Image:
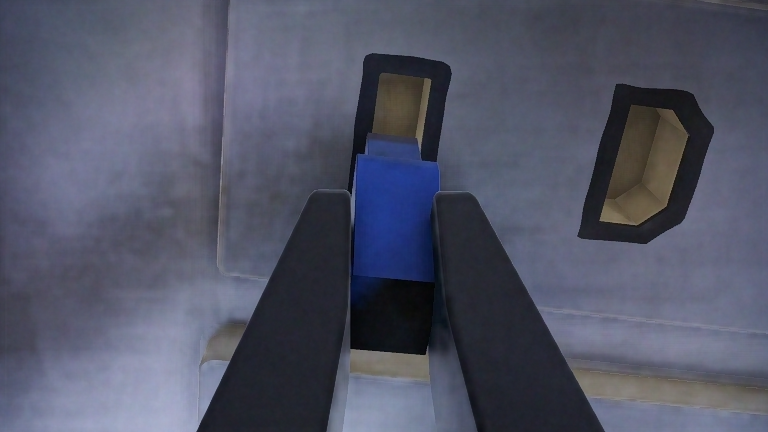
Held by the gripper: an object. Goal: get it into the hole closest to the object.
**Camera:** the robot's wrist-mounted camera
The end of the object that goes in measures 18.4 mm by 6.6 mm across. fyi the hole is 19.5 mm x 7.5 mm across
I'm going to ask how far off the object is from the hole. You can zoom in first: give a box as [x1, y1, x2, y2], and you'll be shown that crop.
[200, 0, 610, 410]
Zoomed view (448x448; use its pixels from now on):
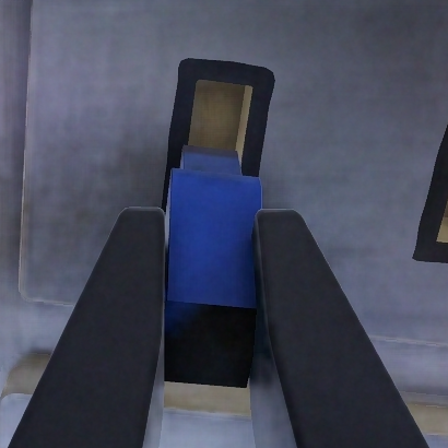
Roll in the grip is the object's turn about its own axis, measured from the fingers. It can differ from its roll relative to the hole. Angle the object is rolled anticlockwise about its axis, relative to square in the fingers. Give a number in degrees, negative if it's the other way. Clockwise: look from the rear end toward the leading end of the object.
-6
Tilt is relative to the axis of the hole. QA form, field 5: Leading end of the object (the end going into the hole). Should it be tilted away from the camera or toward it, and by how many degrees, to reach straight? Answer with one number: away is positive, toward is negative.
8°
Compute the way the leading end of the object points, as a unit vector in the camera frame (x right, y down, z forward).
[-0.03, -0.51, 0.86]
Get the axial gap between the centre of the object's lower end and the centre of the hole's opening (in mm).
8 mm
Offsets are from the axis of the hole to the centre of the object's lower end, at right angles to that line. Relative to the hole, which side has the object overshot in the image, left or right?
Left
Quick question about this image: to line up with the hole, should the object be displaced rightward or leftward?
It should be displaced rightward.
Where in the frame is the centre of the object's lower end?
[200, 215]
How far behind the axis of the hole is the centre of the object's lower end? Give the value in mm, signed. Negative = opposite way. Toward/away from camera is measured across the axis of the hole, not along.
5
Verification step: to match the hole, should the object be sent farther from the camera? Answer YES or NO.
NO
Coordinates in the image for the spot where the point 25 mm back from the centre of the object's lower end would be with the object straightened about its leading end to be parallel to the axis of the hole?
[205, 311]
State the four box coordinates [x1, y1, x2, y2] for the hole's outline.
[177, 78, 254, 226]
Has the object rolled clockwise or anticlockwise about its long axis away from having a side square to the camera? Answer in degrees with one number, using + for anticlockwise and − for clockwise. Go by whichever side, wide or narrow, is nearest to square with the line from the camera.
-11
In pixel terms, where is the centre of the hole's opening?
[214, 155]
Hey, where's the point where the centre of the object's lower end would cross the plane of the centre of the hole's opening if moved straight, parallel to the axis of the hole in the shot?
[199, 192]
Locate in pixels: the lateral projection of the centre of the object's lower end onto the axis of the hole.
[217, 175]
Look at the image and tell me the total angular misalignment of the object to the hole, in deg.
8 deg
